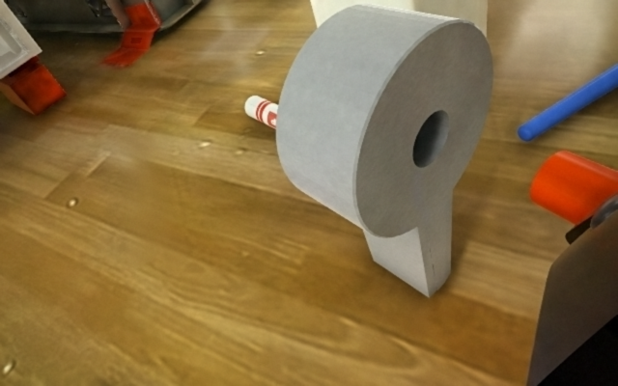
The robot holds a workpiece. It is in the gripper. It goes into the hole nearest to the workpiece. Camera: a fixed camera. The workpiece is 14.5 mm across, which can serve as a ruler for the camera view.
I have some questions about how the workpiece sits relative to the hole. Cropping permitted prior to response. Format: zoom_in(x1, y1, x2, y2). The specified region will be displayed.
zoom_in(270, 10, 610, 350)
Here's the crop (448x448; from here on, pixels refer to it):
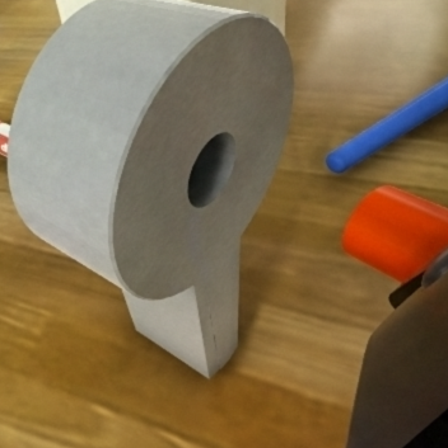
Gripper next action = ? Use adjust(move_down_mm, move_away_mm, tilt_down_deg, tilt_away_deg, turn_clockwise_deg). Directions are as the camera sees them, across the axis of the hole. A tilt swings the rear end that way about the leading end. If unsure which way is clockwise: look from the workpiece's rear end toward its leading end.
adjust(1.8, -5.0, -4, 12, 0)
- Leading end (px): (368, 220)
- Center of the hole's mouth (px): (212, 171)
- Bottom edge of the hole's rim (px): (196, 207)
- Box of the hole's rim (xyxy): [187, 132, 235, 207]
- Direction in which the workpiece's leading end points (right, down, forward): [-0.49, -0.45, 0.75]
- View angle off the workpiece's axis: 65°
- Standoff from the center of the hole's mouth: 30.9 mm
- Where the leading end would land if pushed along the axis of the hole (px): (226, 166)
